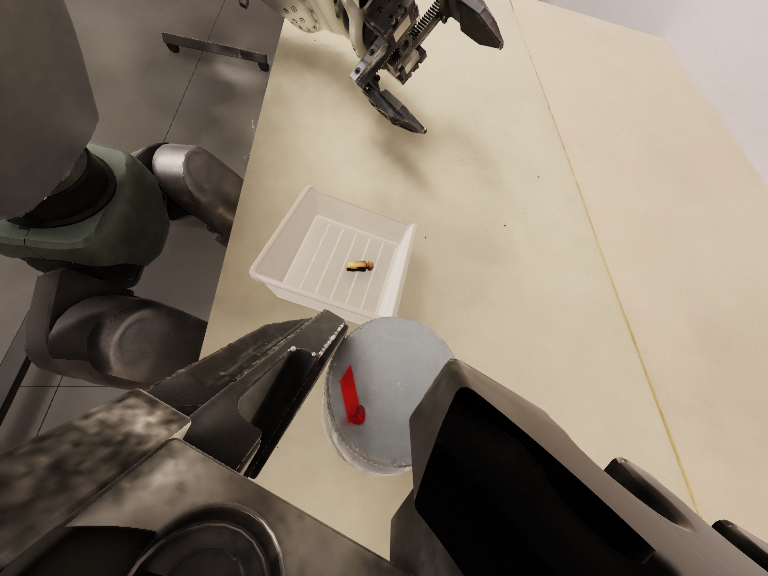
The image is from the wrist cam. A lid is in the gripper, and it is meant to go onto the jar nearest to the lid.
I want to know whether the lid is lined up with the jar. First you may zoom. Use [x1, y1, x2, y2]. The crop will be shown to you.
[290, 290, 570, 570]
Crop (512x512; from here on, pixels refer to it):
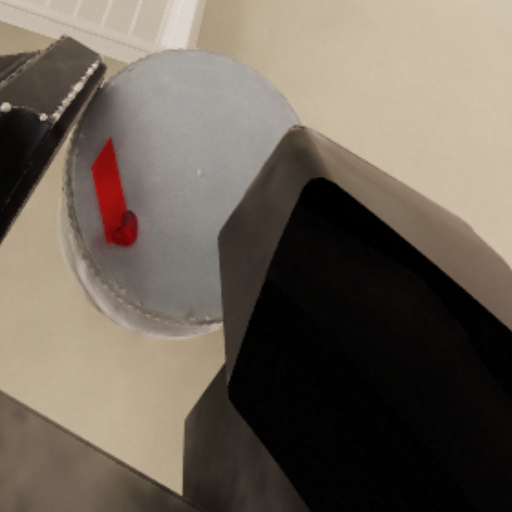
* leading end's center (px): (187, 175)
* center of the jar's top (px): (182, 216)
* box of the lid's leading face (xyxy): [62, 56, 300, 319]
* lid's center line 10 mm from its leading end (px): (201, 172)
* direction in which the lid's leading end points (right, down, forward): [-0.24, 0.38, 0.89]
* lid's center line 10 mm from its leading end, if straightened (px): (199, 172)
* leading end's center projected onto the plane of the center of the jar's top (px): (182, 175)

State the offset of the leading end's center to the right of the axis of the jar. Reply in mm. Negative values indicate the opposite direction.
0

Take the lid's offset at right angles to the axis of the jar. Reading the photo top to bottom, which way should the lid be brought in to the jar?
Toward the bottom

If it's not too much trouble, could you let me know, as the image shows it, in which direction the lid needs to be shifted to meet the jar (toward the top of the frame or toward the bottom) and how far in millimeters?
Toward the bottom of the frame, 8 mm
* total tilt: 3°
